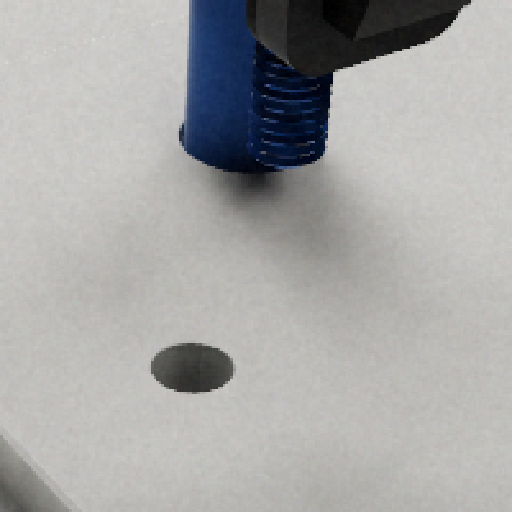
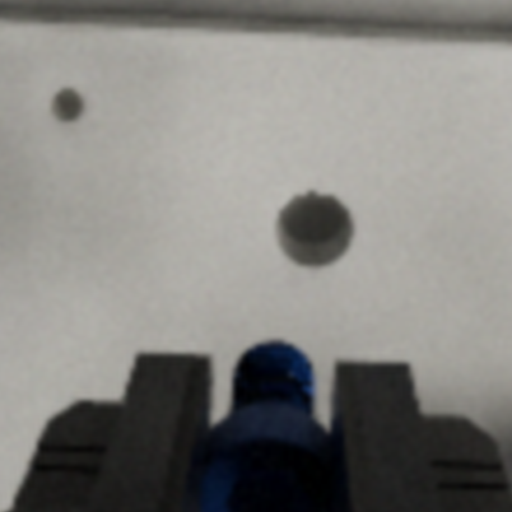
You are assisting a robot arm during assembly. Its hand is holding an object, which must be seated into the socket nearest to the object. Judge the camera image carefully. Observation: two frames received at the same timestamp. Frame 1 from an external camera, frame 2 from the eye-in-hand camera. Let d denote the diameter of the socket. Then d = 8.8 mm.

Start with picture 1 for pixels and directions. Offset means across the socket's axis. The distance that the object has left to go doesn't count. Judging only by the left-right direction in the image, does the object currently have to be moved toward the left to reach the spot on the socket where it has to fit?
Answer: Yes
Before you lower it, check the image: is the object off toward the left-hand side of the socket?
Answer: No
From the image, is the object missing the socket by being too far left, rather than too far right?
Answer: No
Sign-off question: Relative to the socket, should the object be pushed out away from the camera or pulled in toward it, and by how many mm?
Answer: In toward the camera, 1.1 mm
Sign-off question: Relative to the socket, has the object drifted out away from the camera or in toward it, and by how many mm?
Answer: Out away from the camera, 1.1 mm
